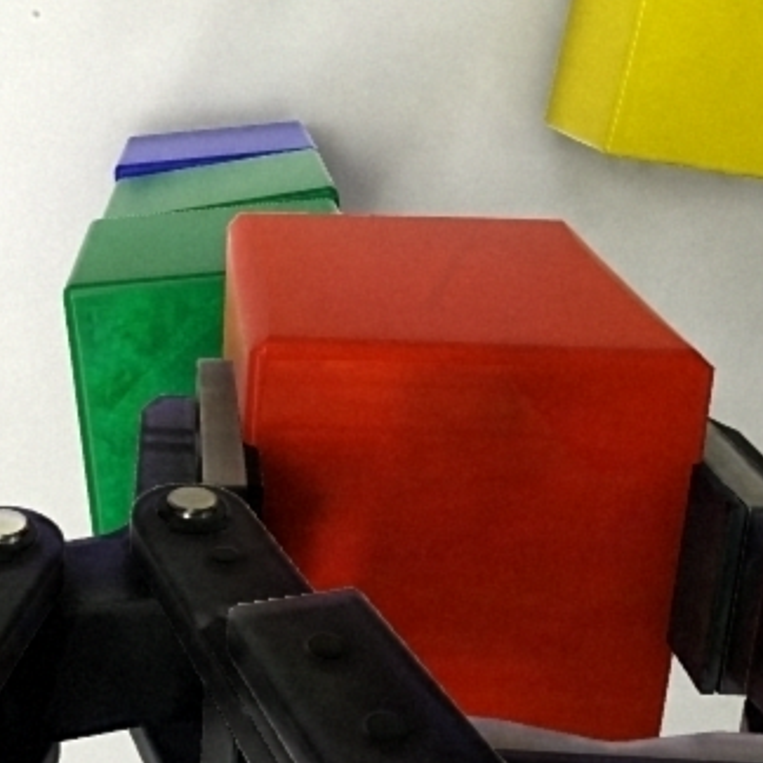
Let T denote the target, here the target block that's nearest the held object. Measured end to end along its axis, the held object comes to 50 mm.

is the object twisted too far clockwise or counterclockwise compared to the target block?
clockwise
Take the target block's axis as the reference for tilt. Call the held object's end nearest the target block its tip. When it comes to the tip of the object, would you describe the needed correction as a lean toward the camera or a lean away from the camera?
Away
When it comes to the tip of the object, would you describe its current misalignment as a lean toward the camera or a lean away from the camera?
Toward
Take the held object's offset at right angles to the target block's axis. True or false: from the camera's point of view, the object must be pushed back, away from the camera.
True
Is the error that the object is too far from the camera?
No
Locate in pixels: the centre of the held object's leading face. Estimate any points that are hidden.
(387, 369)
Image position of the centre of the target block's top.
(228, 420)
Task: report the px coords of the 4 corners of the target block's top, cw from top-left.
(61, 286), (369, 259), (391, 552), (96, 571)
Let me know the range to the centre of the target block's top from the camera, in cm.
20.5 cm
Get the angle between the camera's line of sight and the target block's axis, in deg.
22
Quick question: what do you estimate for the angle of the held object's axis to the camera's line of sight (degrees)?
26
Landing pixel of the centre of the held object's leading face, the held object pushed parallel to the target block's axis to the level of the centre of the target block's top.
(378, 348)
